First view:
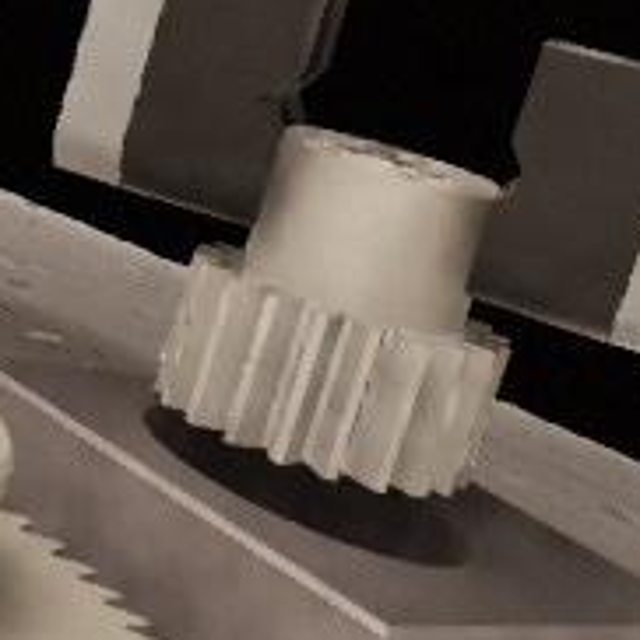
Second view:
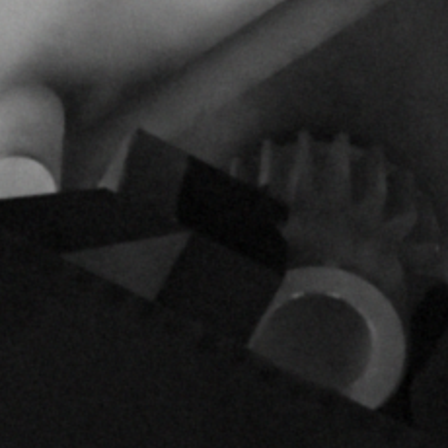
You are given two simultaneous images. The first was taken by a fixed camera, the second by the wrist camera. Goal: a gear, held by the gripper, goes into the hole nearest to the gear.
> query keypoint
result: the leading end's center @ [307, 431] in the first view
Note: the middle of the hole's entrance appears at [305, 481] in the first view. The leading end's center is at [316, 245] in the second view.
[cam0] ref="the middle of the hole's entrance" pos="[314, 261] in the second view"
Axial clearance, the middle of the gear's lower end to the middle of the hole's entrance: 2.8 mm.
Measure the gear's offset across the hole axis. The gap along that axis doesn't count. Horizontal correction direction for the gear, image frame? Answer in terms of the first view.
right
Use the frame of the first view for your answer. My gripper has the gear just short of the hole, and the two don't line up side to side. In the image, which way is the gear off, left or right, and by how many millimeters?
Left, 1 mm
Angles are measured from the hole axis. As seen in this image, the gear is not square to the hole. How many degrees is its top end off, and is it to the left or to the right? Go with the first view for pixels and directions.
5 degrees, to the left
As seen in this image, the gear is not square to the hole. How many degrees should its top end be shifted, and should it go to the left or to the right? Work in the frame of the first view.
5 degrees, to the right
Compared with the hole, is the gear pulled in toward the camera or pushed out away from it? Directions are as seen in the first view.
Pushed out
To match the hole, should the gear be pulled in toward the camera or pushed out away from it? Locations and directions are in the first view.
Pulled in
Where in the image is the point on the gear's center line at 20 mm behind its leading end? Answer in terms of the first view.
[392, 164]
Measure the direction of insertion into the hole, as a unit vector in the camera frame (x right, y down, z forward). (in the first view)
[-0.36, 0.92, 0.15]
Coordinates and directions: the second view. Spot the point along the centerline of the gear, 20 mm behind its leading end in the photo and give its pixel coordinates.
[315, 345]
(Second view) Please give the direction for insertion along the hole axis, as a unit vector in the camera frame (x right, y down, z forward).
[-0.08, -0.29, 0.95]
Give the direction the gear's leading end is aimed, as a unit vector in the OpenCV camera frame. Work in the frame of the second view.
[0.01, -0.28, 0.96]
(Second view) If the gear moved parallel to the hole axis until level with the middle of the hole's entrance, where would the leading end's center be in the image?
[313, 233]
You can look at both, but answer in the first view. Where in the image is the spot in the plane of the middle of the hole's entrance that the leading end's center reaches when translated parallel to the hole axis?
[292, 466]
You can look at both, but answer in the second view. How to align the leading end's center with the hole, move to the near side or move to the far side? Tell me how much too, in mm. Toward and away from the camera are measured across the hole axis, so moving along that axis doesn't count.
Far side, 3 mm
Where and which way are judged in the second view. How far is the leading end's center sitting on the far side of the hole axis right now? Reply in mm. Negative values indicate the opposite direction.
-3
